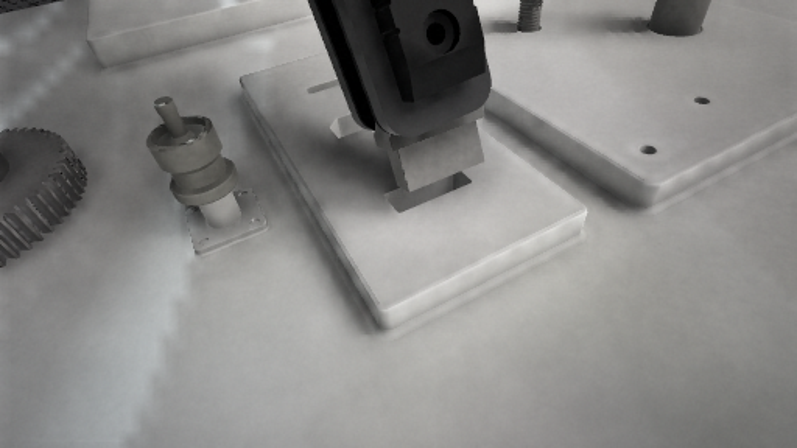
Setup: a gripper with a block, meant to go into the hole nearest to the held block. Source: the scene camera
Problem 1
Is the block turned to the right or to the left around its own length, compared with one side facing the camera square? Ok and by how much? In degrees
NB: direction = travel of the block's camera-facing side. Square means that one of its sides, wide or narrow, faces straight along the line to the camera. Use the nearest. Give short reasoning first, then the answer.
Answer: Across its lower end, its midline runs from [403, 189] to [476, 159]
Square to the camera, that would run from [400, 184] to [482, 162]
So it's rolled about 24° to the right
So: Right, 24°

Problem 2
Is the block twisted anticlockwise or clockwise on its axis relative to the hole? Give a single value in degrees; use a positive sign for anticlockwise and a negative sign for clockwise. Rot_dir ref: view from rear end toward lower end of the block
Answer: -1

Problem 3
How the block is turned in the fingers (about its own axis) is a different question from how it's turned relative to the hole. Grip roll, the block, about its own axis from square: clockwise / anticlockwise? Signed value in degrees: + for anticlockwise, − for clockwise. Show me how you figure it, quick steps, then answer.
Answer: Across its lower end, its midline runs from [403, 189] to [476, 159]
Square in the fingers, that would run from [403, 189] to [476, 159]
So it's rolled about 0°
So: 0

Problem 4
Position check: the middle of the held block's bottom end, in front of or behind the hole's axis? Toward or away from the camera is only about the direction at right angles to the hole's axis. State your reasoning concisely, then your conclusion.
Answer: Lower end at [440, 174], hole at [428, 187]
Gap along the axis ≈ 5.9 mm
Pushed straight in, it lands at [441, 194]
Its miss has a component of 7.4 px toward the viewer
Scale that way ≈ 2.82 px/mm
Offset = 7.4 / 2.82 = 2.6 mm
So: In front

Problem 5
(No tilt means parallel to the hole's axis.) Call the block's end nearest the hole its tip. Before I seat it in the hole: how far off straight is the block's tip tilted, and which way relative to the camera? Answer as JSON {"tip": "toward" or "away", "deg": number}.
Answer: {"tip": "toward", "deg": 21}

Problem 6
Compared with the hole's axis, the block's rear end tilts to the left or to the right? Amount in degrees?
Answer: Left, 12°

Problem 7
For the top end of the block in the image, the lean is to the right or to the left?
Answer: left
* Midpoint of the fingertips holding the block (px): [410, 82]
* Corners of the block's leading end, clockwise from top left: [397, 186], [468, 157], [485, 161], [409, 192]
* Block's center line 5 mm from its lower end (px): [435, 152]
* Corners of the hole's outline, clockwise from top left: [383, 194], [454, 165], [472, 181], [398, 212]
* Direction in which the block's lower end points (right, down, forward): [0.28, 0.89, 0.36]
